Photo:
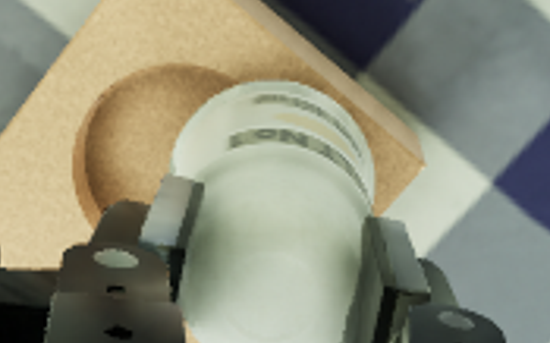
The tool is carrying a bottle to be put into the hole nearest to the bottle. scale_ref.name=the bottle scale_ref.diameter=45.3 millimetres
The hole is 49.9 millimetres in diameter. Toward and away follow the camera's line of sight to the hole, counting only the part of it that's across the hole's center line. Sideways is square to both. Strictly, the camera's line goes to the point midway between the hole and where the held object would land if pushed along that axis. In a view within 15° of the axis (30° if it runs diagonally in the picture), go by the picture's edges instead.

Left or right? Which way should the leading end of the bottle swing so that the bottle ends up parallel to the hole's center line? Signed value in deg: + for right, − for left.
4
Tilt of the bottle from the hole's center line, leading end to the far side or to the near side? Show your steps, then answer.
Leading end at (272, 181)
50 mm back along its center line: (271, 252)
If it were straight, that would be at (248, 254)
The difference has a component of 11.4 px to the near side
At about 5.49 px/mm, that's 11.4 / 5.49 = 2.1 mm
Its rear end leans asin(2.1 / 50) = 2° that way, so its leading end points to the far side
Answer: Far side
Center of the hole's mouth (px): (182, 175)
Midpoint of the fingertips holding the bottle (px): (272, 250)
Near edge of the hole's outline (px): (231, 77)
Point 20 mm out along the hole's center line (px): (166, 199)
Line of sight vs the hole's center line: 17°
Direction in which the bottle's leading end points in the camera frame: [-0.06, -0.31, 0.95]
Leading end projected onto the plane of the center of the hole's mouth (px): (273, 178)
